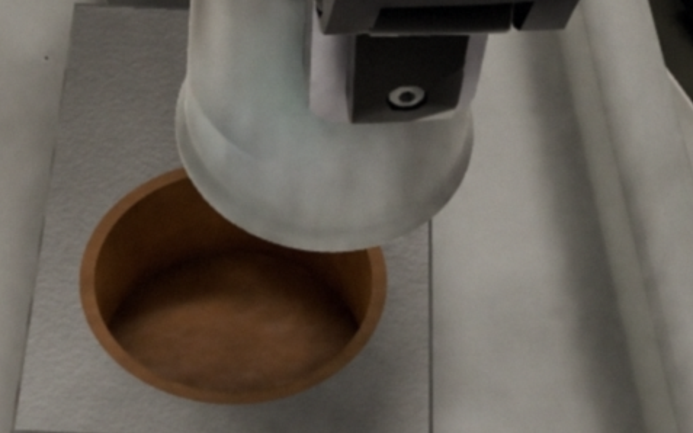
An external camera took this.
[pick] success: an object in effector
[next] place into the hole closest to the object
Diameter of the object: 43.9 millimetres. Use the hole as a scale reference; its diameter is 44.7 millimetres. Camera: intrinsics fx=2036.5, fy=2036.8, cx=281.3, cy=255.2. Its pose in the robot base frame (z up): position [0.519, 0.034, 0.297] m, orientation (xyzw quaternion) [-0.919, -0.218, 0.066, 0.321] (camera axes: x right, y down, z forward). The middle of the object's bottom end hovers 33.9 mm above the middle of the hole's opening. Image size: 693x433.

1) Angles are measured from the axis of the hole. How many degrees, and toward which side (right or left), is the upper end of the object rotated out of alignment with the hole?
2° to the right
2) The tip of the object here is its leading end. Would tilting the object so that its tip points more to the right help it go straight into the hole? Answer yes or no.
yes
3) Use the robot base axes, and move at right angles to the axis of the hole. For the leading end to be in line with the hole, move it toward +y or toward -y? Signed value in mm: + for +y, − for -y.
-6.9
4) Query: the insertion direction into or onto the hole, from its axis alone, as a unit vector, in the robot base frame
[0.00, 0.00, -1.00]
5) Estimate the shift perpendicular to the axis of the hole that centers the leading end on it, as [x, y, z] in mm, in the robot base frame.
[-11.5, -6.9, 0.0]
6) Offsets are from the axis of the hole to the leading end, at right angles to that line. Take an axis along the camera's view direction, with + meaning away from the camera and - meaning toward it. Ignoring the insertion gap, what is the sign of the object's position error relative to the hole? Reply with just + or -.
+
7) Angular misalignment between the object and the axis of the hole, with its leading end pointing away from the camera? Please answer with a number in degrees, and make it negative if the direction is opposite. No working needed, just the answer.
5
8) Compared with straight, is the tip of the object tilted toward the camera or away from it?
The tip is tilted 5° away from the camera.
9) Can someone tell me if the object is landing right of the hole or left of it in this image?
It's landing right of it.
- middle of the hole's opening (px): (233, 276)
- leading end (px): (323, 132)
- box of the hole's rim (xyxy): [95, 171, 372, 391]
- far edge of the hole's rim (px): (237, 171)
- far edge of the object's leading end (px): (325, 18)
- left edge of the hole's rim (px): (94, 273)
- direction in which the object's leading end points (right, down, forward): [-0.05, 0.55, 0.83]
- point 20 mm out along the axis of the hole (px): (233, 197)
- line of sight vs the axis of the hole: 38°
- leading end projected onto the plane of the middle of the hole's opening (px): (316, 272)
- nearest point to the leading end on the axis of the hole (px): (233, 136)
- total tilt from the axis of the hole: 5°
